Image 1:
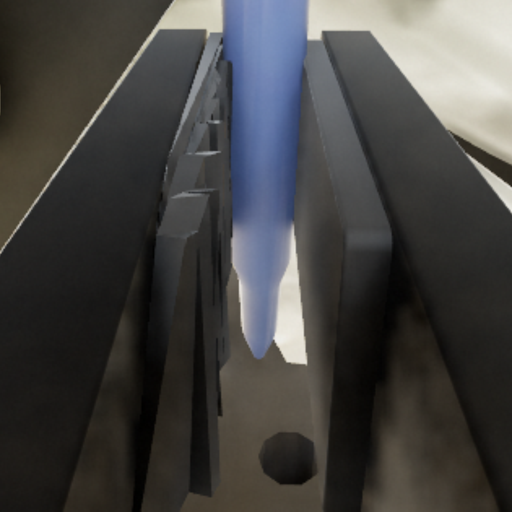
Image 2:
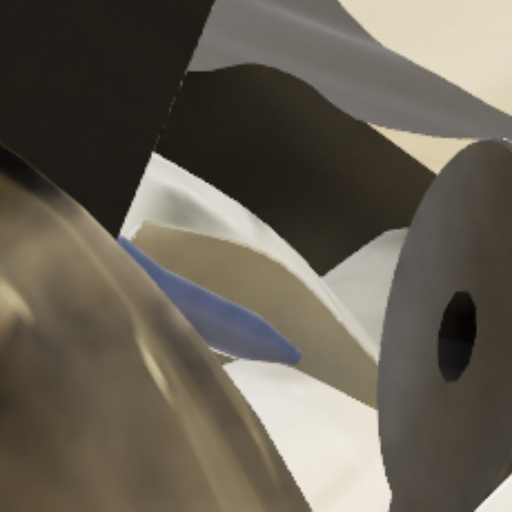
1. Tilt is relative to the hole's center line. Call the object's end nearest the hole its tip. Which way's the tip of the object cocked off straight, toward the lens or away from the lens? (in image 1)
Away
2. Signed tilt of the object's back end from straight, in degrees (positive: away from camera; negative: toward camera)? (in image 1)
-14.8°
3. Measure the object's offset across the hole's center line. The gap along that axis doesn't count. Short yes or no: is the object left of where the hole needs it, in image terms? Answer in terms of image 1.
Yes
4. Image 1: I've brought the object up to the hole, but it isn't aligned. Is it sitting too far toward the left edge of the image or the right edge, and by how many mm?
The left edge, 6.0 mm
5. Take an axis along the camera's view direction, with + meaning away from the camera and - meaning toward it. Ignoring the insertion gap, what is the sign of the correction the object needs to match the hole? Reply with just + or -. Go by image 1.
-
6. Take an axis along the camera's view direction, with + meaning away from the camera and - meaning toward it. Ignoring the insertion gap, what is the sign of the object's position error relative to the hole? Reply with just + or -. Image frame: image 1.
+
